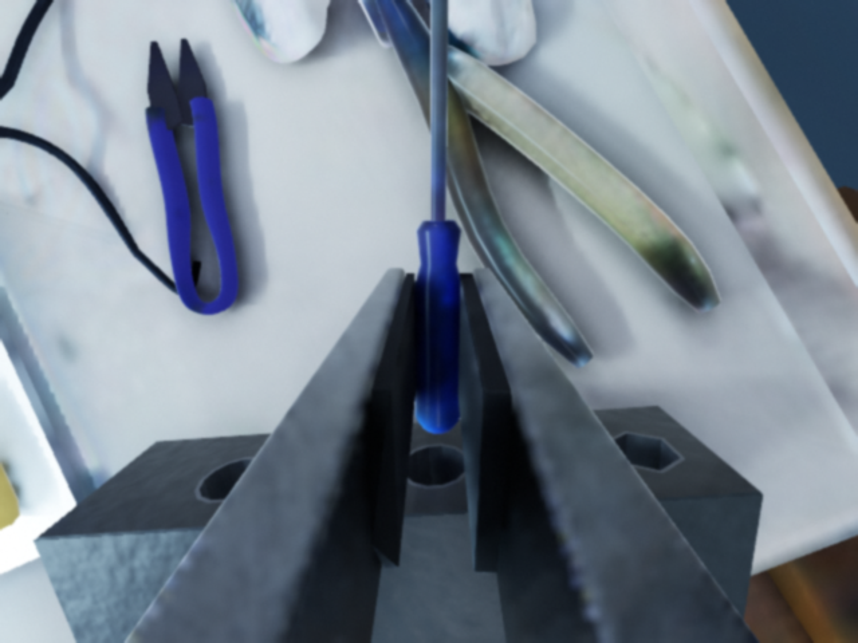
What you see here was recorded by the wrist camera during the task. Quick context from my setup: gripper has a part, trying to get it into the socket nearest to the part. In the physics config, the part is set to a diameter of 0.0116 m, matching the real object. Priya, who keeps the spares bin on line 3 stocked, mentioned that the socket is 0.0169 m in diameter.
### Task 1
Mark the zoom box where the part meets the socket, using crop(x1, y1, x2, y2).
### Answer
crop(320, 300, 600, 580)
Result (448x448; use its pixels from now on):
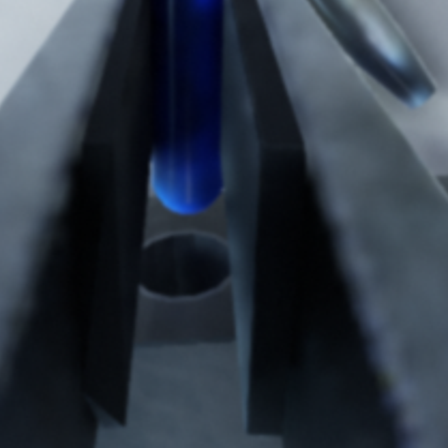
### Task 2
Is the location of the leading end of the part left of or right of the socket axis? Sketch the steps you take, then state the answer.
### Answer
Leading end at (187, 198), socket at (183, 262)
Gap along the axis ≈ 11.9 mm
Pushed straight in, it lands at (193, 264)
Its miss has a component of 10.6 px right
Scale that way ≈ 6.11 px/mm
Offset = 10.6 / 6.11 = 1.7 mm
So: Right
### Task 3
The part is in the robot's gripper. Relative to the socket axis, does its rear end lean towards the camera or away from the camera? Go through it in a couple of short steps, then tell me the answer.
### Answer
Leading end at (187, 198)
30 mm back along its center line: (189, 18)
If it were straight, that would be at (171, 14)
The difference has a component of 4.0 px towards the camera
At about 1.59 px/mm, that's 4.0 / 1.59 = 2.5 mm
Its rear end leans asin(2.5 / 30) = 5° that way, so its leading end points away from the camera
So: Towards
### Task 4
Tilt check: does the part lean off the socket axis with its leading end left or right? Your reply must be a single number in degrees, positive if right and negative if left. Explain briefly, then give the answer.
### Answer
Leading end at (187, 198)
30 mm back along its center line: (189, 18)
If it were straight, that would be at (171, 14)
The difference has a component of 17.0 px right
At about 6.95 px/mm, that's 17.0 / 6.95 = 2.4 mm
Its rear end leans asin(2.4 / 30) = 5° that way, so its leading end points left
So: -5
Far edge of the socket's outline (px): (180, 233)
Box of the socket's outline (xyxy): [132, 233, 234, 296]
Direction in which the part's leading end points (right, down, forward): [0.00, 0.94, 0.33]
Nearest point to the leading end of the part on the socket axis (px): (176, 197)
